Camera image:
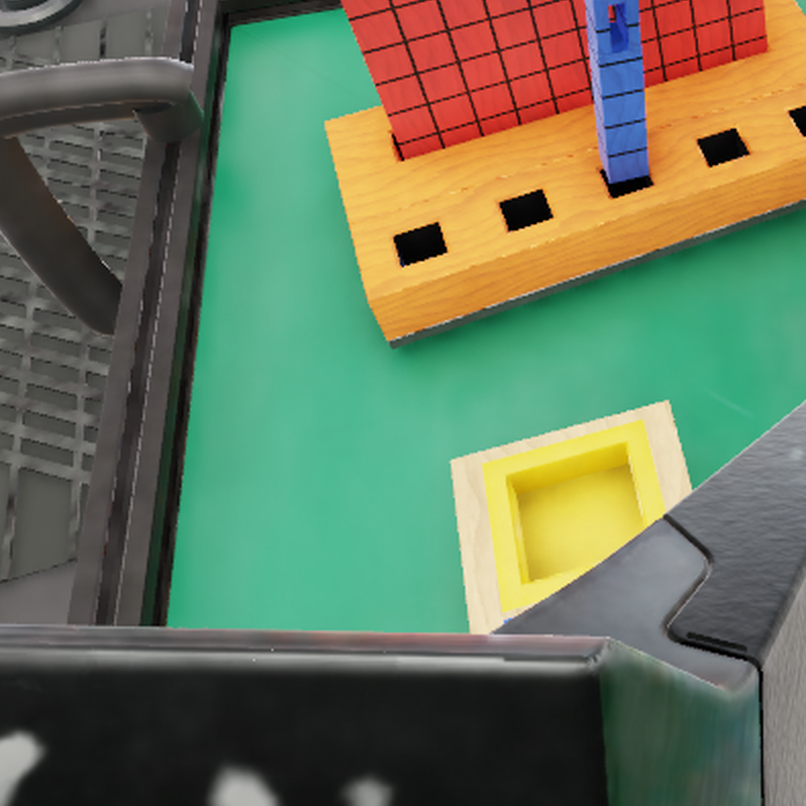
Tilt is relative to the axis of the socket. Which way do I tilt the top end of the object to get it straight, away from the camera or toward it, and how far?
Away from the camera, 4 degrees
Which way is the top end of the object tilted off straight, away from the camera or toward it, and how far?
Toward the camera, 4 degrees
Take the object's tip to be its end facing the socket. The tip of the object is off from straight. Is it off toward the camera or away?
away
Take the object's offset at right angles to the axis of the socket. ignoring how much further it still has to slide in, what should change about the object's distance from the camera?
make it closer
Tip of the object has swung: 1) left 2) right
1
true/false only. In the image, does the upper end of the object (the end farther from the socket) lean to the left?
false
